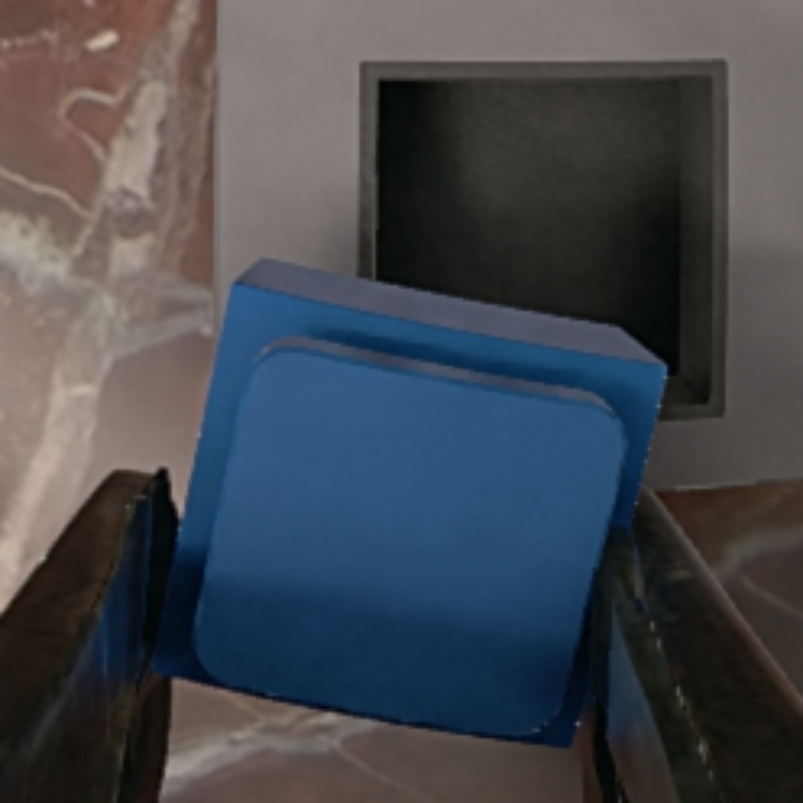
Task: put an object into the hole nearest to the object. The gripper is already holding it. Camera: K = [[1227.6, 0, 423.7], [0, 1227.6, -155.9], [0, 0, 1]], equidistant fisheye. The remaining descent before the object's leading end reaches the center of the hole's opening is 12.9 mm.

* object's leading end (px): (402, 467)
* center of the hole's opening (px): (546, 246)
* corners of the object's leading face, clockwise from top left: (259, 255), (620, 327), (541, 655), (189, 588)
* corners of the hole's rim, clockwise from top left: (375, 76), (713, 74), (710, 403), (372, 412)
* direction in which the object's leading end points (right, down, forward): [-0.03, 0.24, 0.97]
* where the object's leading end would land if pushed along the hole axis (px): (402, 430)
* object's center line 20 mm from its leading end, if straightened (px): (404, 544)
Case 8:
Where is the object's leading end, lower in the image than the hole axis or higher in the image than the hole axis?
lower
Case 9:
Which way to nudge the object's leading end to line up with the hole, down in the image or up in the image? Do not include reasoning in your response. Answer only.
up
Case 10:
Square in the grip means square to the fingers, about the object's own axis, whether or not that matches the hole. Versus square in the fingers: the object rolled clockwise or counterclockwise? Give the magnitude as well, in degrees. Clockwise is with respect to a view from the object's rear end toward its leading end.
clockwise, 12 degrees
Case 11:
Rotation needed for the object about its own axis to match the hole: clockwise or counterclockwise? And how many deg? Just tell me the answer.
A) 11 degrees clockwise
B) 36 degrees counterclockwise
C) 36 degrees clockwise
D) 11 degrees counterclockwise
D
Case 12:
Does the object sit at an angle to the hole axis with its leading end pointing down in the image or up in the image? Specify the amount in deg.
down, 1 degree
